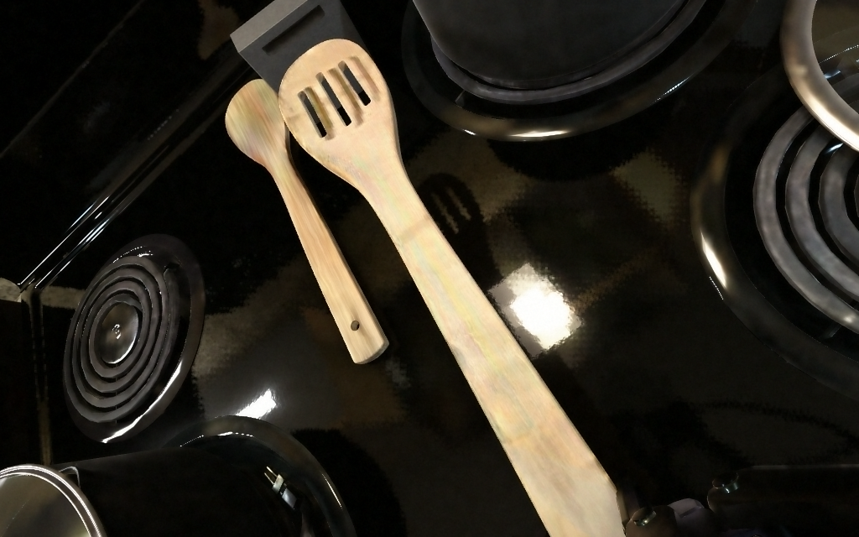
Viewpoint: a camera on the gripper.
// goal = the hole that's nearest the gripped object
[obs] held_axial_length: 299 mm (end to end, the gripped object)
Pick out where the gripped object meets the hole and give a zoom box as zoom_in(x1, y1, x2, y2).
zoom_in(140, 0, 430, 290)
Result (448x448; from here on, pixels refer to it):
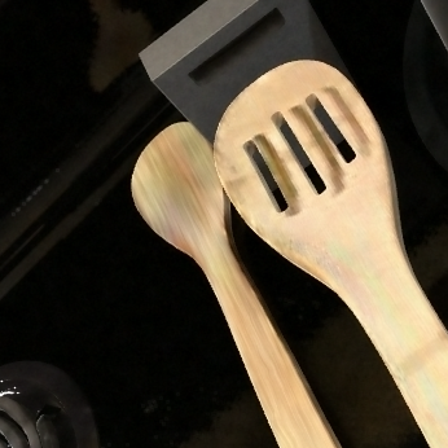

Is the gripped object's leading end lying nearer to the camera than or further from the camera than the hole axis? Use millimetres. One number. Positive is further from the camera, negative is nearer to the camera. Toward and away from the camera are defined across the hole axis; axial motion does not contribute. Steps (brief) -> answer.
Leading end at [259, 85], hole at [238, 50]
Gap along the axis ≈ 44.1 mm
Pushed straight in, it lands at [223, 26]
Its miss has a component of 28.5 px nearer to the camera
Scale that way ≈ 2.52 px/mm
Offset = 28.5 / 2.52 = 11.3 mm
So: -11.3

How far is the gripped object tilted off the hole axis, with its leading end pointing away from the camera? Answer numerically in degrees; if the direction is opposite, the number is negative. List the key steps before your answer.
Leading end at [259, 85]
50 mm back along its center line: [306, 164]
If it were straight, that would be at [307, 164]
The difference has a component of 1.3 px nearer to the camera
At about 2.45 px/mm, that's 1.3 / 2.45 = 0.5 mm
Its rear end leans asin(0.5 / 50) = 1° that way, so its leading end points further from the camera
So: 1

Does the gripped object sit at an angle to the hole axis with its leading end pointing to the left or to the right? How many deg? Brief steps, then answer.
Leading end at [259, 85]
50 mm back along its center line: [306, 164]
If it were straight, that would be at [307, 164]
The difference has a component of 0.5 px to the left
At about 2.92 px/mm, that's 0.5 / 2.92 = 0.2 mm
Its rear end leans asin(0.2 / 50) = 0° that way
So: 0°

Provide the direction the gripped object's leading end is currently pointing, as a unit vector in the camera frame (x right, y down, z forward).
[-0.45, -0.77, 0.45]
